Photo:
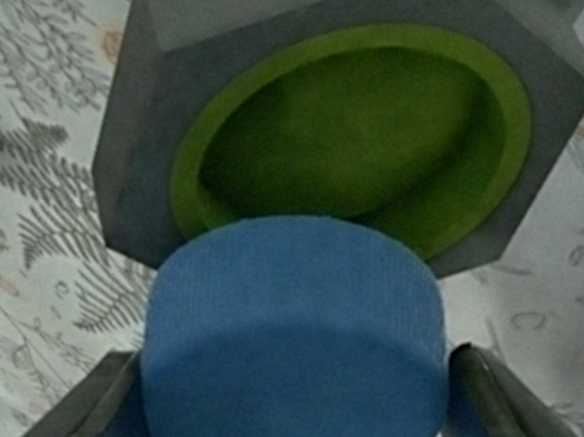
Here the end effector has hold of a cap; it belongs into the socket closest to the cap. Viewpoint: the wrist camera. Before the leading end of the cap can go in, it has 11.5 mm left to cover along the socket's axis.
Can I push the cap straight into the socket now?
Not yet. Tilt the cap's rear end 13 degrees right and 4 degrees farther from the camera, pivoting on its leading end. Shift the cap 10.8 mm right and 6.6 mm closer to the camera. Then guide it straight in.
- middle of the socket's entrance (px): (353, 170)
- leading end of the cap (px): (295, 313)
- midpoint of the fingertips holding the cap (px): (293, 303)
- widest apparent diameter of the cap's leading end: 297 px
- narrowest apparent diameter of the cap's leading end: 184 px
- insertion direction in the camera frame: [-0.23, -0.78, 0.58]
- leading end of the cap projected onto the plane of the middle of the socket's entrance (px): (273, 235)
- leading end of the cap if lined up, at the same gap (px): (380, 247)
